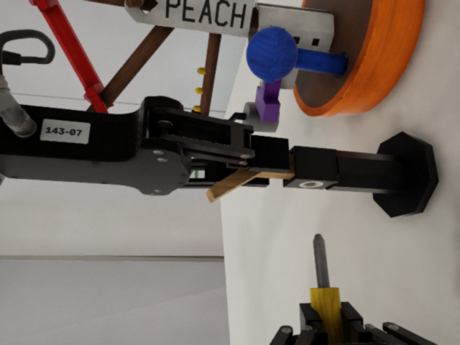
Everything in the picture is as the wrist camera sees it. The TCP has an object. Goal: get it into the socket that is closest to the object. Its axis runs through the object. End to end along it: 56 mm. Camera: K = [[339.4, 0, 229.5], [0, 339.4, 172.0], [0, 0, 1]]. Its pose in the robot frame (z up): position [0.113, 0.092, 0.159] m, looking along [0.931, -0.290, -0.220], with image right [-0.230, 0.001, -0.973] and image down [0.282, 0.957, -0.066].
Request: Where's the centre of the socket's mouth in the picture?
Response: (311, 184)

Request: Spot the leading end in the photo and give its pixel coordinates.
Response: (318, 234)

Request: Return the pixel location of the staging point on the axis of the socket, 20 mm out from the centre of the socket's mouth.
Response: (313, 218)

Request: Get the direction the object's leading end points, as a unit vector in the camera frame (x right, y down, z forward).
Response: [-0.03, -0.95, 0.30]

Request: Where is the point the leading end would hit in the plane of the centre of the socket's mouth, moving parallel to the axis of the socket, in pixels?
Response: (314, 181)

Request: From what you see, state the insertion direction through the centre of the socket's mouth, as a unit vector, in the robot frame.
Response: [0.00, -1.00, 0.00]

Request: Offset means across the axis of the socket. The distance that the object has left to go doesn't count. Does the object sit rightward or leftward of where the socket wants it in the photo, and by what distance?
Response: Rightward, 2 mm

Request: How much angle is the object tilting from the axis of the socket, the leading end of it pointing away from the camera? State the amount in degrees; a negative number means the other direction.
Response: +0.1

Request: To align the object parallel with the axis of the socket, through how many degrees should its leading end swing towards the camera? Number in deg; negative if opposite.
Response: +0.1

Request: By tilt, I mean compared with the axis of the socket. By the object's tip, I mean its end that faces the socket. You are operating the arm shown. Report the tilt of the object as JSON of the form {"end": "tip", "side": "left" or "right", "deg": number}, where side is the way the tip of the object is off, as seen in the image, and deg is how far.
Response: {"end": "tip", "side": "left", "deg": 2.0}

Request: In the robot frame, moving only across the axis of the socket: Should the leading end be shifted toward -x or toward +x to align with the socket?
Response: +x

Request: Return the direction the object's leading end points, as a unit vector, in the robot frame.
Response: [0.02, -1.00, 0.03]

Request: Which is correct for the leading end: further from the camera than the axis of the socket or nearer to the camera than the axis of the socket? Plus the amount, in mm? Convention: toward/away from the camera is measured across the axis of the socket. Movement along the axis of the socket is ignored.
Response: Unclear from this view: probably between 10 mm nearer and 0 mm. I'd look again from closer, or from another side.
